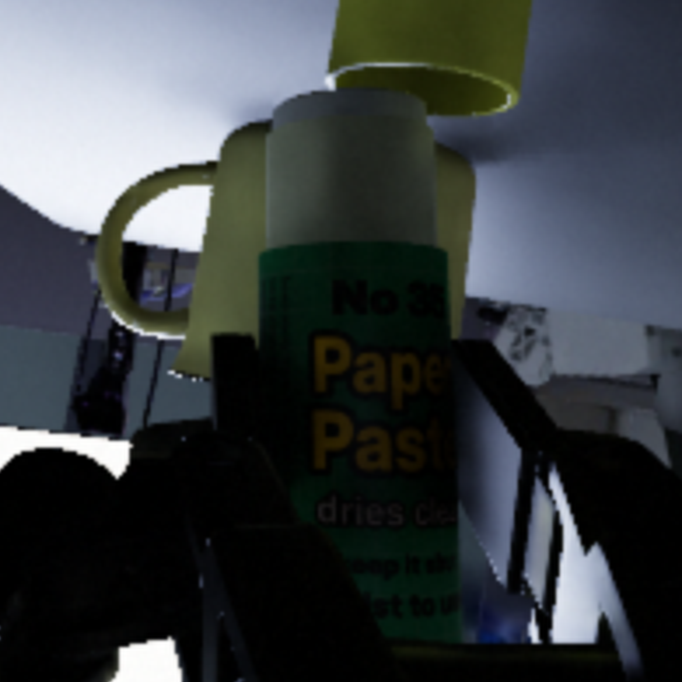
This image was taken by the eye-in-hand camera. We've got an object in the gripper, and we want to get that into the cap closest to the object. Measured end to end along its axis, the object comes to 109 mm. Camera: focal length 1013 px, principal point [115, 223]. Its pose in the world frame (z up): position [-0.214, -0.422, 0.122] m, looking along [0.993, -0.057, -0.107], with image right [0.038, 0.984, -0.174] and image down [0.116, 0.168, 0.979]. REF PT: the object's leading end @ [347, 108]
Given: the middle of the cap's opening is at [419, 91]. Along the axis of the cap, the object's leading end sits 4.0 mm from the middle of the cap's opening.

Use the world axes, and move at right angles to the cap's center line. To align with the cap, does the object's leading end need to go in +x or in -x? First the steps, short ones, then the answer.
Move right ≈ 11.0 mm, along [-0.18, 0.98, 0.00]
Move away from the camera ≈ -0.5 mm, along [0.98, 0.18, 0.00]
x: 11.0 × -0.18 + -0.5 × 0.98 = -2.5 mm
Final answer: -x

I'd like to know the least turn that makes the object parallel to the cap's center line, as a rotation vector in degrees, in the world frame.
[9, 4, 0]

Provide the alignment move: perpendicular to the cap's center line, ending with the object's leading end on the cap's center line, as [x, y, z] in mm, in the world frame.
[-2.5, 10.8, 0.0]

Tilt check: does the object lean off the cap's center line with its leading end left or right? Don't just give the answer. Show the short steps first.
Leading end at [347, 108]
50 mm back along its center line: [354, 415]
If it were straight, that would be at [301, 409]
The difference has a component of 54.0 px right
At about 6.48 px/mm, that's 54.0 / 6.48 = 8.3 mm
Its tail end leans asin(8.3 / 50) = 10° that way, so its leading end points left
Final answer: left

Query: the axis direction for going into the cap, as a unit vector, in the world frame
[0.00, 0.00, -1.00]

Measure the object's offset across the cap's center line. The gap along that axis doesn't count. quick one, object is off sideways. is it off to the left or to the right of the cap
to the left

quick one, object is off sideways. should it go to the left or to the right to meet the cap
to the right

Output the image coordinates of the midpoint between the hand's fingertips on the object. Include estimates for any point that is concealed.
[345, 393]

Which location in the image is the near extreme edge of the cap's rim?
[426, 66]

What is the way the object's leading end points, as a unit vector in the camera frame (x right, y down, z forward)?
[0.02, -0.98, 0.18]

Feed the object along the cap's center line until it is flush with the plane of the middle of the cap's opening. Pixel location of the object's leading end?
[351, 85]

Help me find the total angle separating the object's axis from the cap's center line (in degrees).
10°
